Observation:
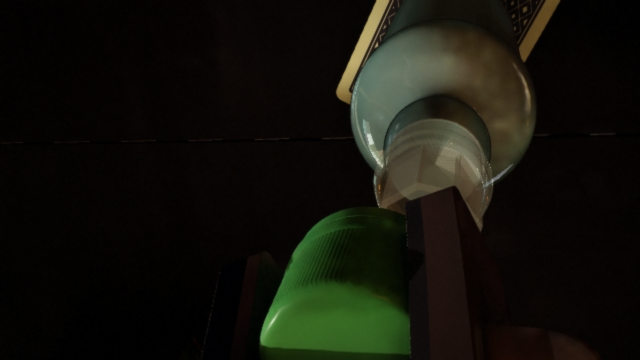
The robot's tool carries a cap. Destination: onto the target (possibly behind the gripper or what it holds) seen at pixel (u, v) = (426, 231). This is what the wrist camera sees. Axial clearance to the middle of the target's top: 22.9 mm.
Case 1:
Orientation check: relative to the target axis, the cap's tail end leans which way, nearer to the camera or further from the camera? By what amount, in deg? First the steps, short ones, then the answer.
If it were straight, the cap would be seen about 33° from end-on
It's seen about 32° from end-on
Its tail end leans 33 - 32 = 1° nearer to the camera, so its leading end points further from the camera
Answer: Nearer, 1°

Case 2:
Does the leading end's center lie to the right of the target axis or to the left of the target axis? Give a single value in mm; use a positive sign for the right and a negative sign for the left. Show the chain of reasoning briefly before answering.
Leading end at (371, 276), target at (426, 231)
Gap along the axis ≈ 22.9 mm
Pushed straight on, it lands at (387, 211)
Its miss has a component of 41.9 px to the left
Scale that way ≈ 5.38 px/mm
Offset = 41.9 / 5.38 = 7.8 mm
Answer: -7.8

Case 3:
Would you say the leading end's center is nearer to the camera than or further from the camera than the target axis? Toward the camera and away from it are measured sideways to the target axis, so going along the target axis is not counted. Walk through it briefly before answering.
Leading end at (371, 276), target at (426, 231)
Gap along the axis ≈ 22.9 mm
Pushed straight on, it lands at (387, 211)
Its miss has a component of 13.0 px nearer to the camera
Scale that way ≈ 4.71 px/mm
Offset = 13.0 / 4.71 = 2.8 mm
Answer: Nearer
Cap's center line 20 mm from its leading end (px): (352, 355)
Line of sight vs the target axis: 29°
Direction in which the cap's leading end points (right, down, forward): [0.19, -0.40, 0.90]
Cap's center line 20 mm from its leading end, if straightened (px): (352, 357)
